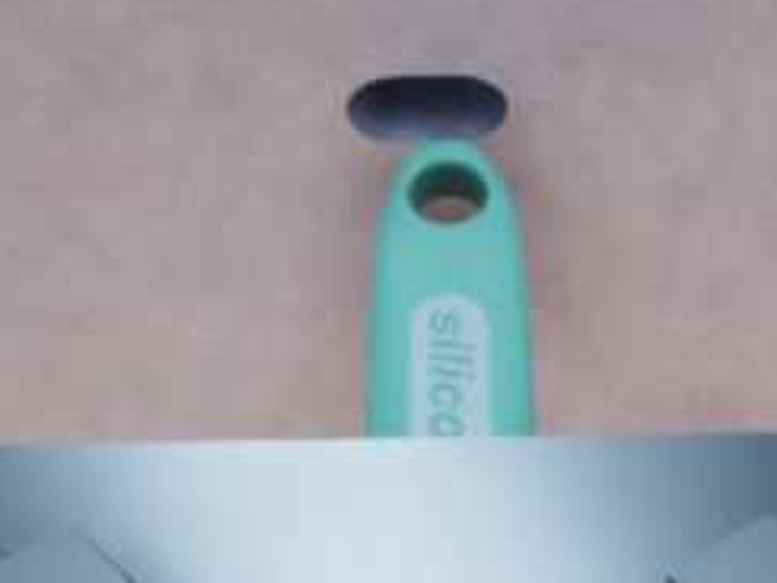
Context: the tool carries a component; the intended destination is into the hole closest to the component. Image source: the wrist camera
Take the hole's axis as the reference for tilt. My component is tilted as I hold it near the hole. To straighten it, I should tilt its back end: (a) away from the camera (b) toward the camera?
b
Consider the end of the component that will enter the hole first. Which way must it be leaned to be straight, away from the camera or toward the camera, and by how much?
Away from the camera, 5.4°
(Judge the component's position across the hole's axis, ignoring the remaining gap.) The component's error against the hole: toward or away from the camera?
Away
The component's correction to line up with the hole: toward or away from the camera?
Toward
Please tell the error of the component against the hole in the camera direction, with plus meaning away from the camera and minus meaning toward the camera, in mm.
+3 mm
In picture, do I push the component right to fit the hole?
No
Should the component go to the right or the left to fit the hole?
It should go to the left.
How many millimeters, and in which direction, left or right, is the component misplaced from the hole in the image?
2 mm, right
